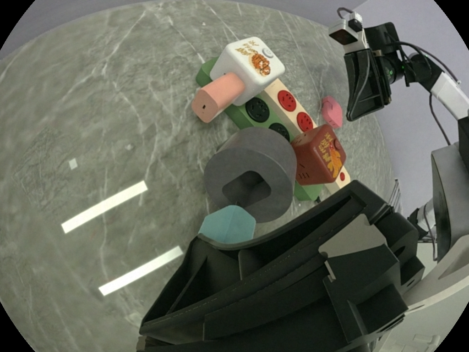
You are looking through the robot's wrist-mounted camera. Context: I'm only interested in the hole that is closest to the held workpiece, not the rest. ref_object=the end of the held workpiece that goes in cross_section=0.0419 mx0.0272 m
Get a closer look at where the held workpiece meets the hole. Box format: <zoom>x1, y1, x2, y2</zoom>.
<zoom>180, 160, 300, 280</zoom>
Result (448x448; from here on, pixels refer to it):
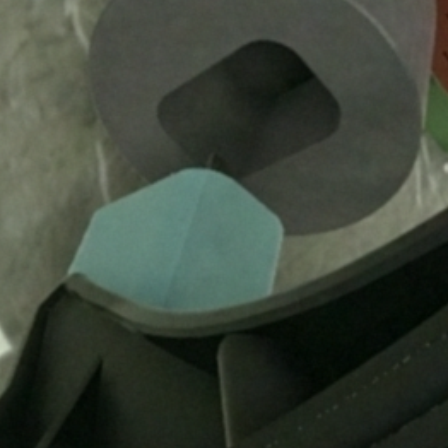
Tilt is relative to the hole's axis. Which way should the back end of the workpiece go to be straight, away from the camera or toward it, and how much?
Toward the camera, 5 degrees.
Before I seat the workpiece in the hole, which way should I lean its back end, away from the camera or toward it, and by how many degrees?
Toward the camera, by 5 degrees.
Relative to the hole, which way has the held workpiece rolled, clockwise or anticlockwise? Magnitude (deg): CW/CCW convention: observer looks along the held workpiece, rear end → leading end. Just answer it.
1° clockwise
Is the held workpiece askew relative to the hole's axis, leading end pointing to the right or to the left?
left
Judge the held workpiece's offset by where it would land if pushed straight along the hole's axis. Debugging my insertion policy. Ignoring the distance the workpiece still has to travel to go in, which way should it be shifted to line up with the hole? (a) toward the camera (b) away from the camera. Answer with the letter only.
a
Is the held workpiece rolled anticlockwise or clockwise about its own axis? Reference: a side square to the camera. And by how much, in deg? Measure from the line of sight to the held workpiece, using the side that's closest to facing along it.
33° clockwise
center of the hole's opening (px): [244, 116]
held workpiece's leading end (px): [202, 168]
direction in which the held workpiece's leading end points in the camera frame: [0.24, -0.64, 0.73]
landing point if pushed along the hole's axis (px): [220, 133]
